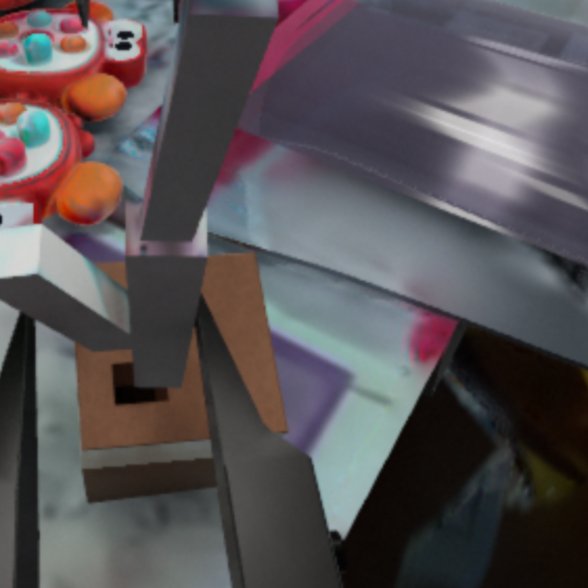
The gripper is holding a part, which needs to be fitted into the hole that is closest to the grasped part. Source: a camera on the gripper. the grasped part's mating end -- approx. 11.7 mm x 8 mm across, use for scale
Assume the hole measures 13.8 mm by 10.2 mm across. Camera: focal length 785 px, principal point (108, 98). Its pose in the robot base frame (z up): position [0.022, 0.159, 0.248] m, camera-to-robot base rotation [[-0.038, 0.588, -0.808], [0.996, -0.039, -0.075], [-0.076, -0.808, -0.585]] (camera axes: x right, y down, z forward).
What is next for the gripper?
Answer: Tilt the part's tail end 3° to the right, pivoting on its leading end. Twist it 6° anticlockwise, as seen from its tail end. Shift the part 0.003 m to the left. Then push it straight in.
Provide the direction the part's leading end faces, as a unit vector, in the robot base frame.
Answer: [-0.40, -0.06, -0.92]
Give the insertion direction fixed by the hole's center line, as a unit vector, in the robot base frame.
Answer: [-0.40, -0.12, -0.91]
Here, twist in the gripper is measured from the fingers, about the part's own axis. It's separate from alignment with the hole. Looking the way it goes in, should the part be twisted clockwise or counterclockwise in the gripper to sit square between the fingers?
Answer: It should be twisted counterclockwise in the gripper.
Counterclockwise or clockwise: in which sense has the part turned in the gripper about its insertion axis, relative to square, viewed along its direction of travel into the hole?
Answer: Clockwise
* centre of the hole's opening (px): (140, 382)
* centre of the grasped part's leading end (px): (157, 370)
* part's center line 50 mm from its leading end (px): (166, 312)
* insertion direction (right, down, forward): [-0.03, 0.50, 0.86]
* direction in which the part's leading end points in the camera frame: [0.02, 0.51, 0.86]
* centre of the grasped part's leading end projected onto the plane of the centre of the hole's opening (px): (151, 384)
